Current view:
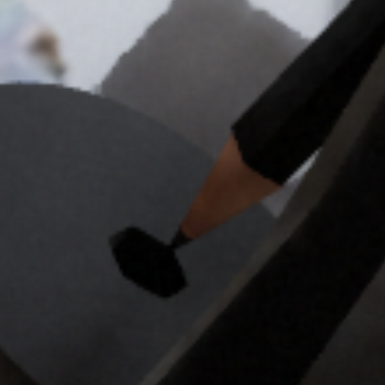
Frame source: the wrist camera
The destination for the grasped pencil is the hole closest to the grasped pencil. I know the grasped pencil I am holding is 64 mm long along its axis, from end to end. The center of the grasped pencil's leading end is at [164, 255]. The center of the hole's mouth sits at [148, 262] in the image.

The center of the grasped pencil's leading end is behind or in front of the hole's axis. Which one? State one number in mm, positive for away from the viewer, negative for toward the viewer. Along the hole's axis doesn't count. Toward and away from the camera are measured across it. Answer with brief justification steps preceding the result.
Leading end at [164, 255], hole at [148, 262]
Gap along the axis ≈ 2.7 mm
Pushed straight in, it lands at [147, 275]
Its miss has a component of 10.5 px toward the viewer
Scale that way ≈ 6.16 px/mm
Offset = 10.5 / 6.16 = 1.7 mm
Answer: -1.7
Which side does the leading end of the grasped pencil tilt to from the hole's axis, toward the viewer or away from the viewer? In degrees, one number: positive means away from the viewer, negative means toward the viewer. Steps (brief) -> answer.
If it were straight, the grasped pencil would be seen about 58° from end-on
It's seen about 50° from end-on
Its back end leans 58 - 50 = 8° toward the viewer, so its leading end points away from the viewer
Answer: 8
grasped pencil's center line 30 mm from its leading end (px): [365, 49]
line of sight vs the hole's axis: 58°
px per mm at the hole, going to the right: 10.8
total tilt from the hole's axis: 9°
